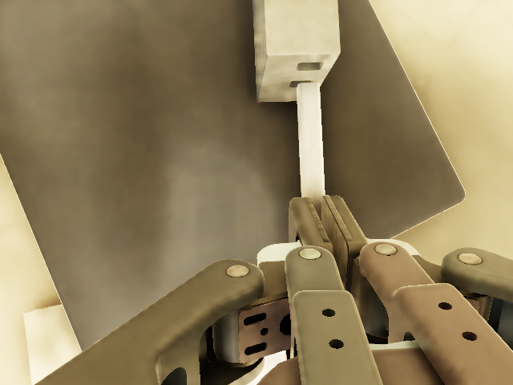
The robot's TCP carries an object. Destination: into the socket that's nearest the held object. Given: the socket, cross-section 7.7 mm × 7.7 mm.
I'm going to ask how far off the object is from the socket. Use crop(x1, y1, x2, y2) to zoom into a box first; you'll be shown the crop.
crop(230, 40, 360, 170)
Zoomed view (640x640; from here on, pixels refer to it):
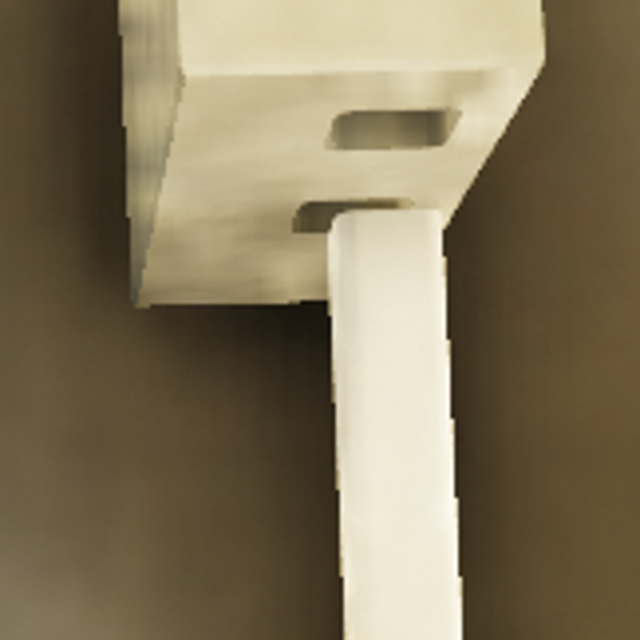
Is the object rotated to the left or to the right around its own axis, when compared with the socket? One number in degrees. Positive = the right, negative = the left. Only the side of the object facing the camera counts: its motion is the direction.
0
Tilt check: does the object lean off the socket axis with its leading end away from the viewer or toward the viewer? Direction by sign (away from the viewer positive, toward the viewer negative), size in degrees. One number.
0
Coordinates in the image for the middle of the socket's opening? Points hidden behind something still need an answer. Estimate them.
[351, 215]
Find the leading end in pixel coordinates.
[383, 225]
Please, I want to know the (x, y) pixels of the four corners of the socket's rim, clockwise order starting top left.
[301, 200], [416, 197], [398, 230], [288, 233]
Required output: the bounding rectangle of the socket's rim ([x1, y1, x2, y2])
[288, 197, 416, 233]
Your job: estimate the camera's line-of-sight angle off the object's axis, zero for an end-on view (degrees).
74
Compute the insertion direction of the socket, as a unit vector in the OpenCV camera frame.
[-0.04, -1.00, 0.08]
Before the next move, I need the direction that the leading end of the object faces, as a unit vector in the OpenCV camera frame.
[-0.04, -1.00, 0.09]
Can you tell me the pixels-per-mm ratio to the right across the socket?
14.9
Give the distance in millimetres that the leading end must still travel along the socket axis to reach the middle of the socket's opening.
1 mm
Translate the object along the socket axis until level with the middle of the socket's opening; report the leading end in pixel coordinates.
[382, 214]
